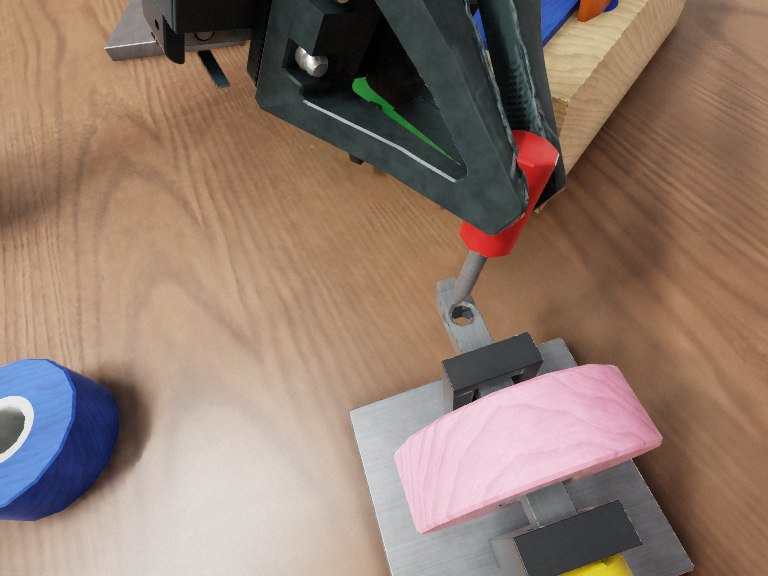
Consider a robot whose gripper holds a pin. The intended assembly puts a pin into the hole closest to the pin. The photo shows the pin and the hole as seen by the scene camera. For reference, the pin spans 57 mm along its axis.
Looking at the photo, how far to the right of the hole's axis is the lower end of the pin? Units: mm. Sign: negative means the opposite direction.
-2

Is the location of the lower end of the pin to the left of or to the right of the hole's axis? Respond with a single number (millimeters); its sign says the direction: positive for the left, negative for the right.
2

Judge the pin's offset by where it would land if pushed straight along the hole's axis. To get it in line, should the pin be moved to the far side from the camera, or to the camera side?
To the camera side, 2 mm.

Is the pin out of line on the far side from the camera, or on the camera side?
On the far side from the camera, 2 mm.

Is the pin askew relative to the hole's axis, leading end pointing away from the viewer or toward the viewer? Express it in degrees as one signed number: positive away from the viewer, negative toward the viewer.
-14

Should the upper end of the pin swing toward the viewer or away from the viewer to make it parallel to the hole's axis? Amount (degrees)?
14 degrees toward
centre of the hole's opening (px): (462, 313)
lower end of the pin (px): (457, 301)
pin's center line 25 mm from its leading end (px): (482, 245)
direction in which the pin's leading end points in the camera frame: [-0.16, 0.66, 0.74]
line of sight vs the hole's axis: 27 degrees
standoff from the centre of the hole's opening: 5 mm
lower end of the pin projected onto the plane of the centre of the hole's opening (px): (457, 307)
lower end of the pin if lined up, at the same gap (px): (462, 307)
